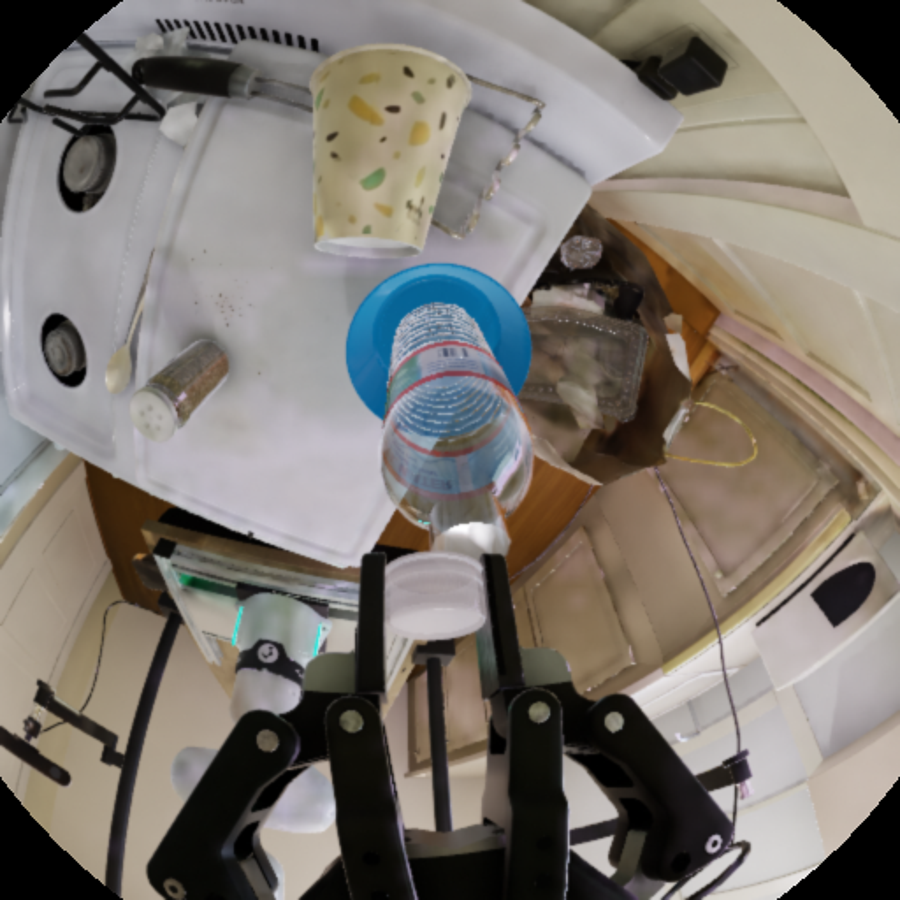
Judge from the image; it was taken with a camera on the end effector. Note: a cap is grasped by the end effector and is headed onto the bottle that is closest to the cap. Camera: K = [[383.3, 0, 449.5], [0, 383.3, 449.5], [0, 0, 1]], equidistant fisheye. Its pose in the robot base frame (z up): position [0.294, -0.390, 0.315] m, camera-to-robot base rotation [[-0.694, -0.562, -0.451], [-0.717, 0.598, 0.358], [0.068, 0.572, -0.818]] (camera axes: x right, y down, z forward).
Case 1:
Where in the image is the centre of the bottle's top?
(471,550)
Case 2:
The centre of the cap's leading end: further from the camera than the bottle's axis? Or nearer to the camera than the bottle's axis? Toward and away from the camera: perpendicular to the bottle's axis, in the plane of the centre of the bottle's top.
nearer
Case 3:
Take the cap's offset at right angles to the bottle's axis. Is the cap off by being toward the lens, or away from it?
Toward the lens, 3.8 mm.
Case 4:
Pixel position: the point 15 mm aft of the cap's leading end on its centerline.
(436,626)
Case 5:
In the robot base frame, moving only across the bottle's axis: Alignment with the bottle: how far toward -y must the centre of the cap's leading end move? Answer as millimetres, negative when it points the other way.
+6.5
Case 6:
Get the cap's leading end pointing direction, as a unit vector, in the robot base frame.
[0.13, -0.11, -0.99]
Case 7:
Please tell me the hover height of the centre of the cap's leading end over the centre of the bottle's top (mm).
11.3 mm
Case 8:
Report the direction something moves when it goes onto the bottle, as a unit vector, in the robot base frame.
[0.00, 0.00, -1.00]
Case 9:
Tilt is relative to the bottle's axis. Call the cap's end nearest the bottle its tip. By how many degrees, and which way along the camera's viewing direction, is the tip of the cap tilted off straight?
9° toward the camera
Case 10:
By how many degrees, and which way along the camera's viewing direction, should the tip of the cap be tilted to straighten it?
9° away from the camera
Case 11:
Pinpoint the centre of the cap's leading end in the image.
(432,576)
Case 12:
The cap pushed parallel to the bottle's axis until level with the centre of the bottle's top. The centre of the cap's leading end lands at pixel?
(431,546)
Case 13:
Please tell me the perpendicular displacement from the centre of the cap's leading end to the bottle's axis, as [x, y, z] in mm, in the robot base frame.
[-10.5, -6.5, 0.0]
